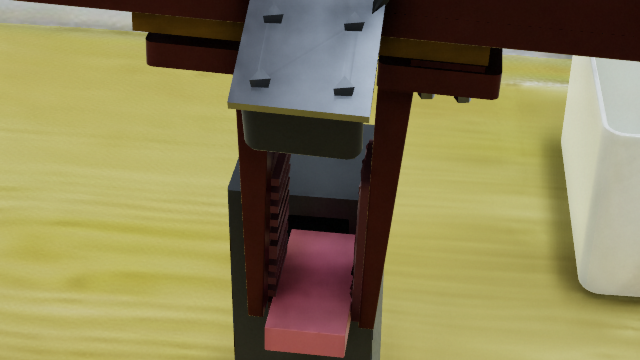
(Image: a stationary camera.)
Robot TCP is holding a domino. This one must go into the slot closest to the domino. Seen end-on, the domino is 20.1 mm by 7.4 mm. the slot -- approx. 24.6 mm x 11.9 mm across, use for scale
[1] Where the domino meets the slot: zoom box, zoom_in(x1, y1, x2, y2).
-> zoom_in(200, 120, 440, 360)
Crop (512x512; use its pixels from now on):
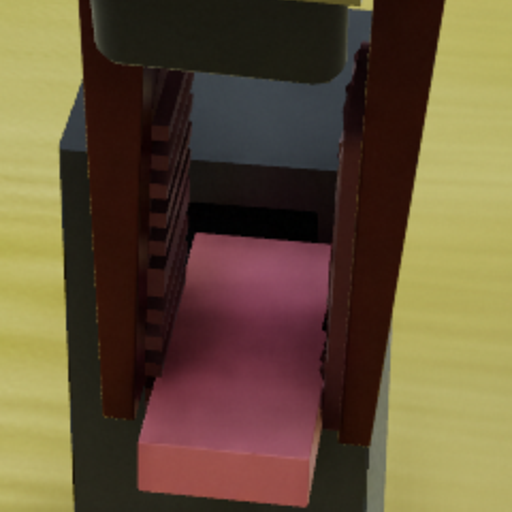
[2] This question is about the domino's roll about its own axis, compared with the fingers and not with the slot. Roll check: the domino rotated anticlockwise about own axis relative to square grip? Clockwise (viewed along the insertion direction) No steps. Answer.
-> Yes
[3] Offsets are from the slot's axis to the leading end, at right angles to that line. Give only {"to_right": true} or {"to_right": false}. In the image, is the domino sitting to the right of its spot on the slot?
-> {"to_right": true}
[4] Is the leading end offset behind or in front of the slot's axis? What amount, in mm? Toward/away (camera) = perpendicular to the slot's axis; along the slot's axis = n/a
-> Behind, 0.9 mm
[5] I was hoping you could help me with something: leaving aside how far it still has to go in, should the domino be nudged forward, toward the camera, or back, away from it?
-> forward
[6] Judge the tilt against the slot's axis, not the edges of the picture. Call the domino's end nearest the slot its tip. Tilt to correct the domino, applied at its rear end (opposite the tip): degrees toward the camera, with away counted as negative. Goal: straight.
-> -2.0°
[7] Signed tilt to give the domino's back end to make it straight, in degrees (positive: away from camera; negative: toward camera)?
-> +2.0°
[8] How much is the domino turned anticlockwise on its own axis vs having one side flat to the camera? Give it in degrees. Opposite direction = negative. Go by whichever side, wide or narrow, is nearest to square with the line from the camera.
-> 9.1
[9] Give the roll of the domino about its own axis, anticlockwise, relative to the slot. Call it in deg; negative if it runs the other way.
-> -0.6
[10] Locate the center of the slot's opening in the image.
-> [224, 241]
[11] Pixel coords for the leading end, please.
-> [270, 261]
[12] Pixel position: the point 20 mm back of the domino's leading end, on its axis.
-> [250, 349]
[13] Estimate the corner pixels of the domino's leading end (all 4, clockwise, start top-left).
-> [195, 231], [348, 244], [345, 291], [194, 278]
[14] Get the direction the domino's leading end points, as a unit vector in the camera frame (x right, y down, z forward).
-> [0.13, -0.51, 0.85]
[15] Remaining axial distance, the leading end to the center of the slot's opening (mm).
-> 0.6 mm
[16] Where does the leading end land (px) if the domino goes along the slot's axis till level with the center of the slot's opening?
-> [271, 258]
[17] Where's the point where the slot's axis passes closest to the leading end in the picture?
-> [223, 244]
